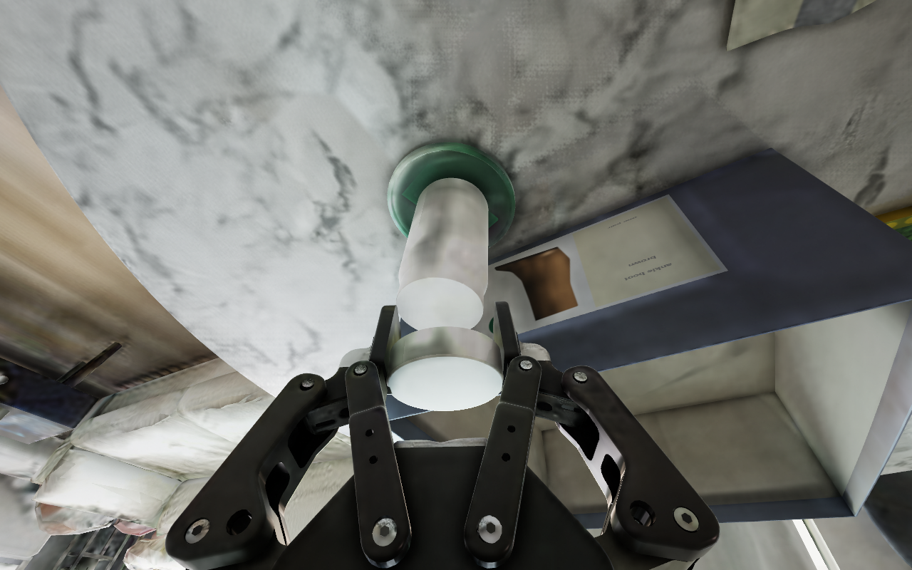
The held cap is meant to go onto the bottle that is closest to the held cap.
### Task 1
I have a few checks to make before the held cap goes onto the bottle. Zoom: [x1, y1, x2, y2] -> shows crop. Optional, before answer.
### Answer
[350, 210, 540, 400]
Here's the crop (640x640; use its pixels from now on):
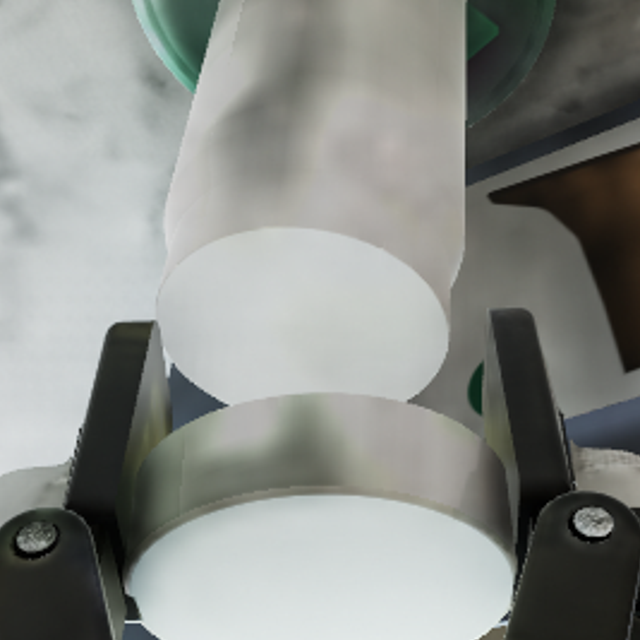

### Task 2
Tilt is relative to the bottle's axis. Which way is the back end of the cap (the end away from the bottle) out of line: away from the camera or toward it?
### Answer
Away from the camera

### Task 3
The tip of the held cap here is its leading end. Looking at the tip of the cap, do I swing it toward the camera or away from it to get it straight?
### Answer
Away

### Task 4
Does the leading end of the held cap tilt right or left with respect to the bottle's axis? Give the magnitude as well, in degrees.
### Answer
left, 6 degrees

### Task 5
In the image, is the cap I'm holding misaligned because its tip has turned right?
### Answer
No
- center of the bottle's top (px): (301, 334)
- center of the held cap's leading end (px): (322, 503)
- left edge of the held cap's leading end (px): (132, 497)
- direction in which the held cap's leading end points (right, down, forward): [-0.02, -0.73, 0.68]
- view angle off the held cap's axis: 59 degrees
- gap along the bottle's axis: 27.7 mm
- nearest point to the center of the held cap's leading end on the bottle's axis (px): (280, 493)
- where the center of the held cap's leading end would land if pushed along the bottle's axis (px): (338, 344)
